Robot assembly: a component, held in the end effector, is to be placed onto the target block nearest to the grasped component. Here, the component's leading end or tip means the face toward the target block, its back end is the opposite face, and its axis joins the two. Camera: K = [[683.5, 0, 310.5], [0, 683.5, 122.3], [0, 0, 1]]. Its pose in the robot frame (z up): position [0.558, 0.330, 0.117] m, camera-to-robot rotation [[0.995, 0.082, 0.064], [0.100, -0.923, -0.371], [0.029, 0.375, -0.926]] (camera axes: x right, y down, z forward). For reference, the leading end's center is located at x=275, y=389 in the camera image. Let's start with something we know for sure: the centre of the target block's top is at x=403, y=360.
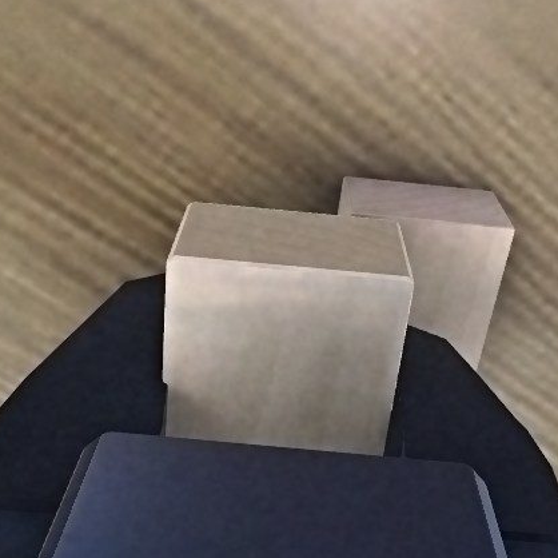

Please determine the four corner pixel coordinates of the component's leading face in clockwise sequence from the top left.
x=187, y=198, x=400, y=218, x=346, y=544, x=172, y=531
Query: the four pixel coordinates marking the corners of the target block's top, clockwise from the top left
x=349, y=211, x=518, y=228, x=447, y=482, x=304, y=472
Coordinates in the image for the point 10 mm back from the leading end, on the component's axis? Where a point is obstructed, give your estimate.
x=271, y=441
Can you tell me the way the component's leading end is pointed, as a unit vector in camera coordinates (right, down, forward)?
[0.00, -0.34, 0.94]
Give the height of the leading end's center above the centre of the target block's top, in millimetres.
22.0
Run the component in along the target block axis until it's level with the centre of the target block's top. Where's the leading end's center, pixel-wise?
x=277, y=299
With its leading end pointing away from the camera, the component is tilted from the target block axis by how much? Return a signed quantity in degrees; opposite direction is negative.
2
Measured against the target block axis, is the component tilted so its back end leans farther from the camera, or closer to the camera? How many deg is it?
2° closer
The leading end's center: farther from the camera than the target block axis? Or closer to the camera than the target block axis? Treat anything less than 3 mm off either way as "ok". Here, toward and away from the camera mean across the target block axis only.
Closer
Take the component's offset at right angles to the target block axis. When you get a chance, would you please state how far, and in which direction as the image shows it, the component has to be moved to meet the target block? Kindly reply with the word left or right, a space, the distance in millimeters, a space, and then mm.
right 21.8 mm
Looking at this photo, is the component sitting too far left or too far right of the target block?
It's sitting too far left.
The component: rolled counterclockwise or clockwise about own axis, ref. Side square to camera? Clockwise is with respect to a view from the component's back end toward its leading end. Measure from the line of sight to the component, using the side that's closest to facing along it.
Clockwise
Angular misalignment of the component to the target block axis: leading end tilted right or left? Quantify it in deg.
1° right
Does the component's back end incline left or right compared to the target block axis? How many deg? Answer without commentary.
1° left
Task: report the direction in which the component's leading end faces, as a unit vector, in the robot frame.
[0.03, -0.04, -1.00]
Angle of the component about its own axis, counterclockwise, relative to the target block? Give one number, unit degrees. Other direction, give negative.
1
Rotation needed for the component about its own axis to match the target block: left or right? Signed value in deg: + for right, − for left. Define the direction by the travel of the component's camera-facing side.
1
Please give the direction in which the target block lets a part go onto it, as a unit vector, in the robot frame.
[0.00, 0.00, -1.00]
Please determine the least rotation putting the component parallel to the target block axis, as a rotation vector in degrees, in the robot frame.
[2, 2, 0]
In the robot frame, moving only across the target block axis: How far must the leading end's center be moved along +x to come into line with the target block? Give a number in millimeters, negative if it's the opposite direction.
24.7
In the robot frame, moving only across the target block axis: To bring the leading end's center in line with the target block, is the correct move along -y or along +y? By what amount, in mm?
11.9 mm -y
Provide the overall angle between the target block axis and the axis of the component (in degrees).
3
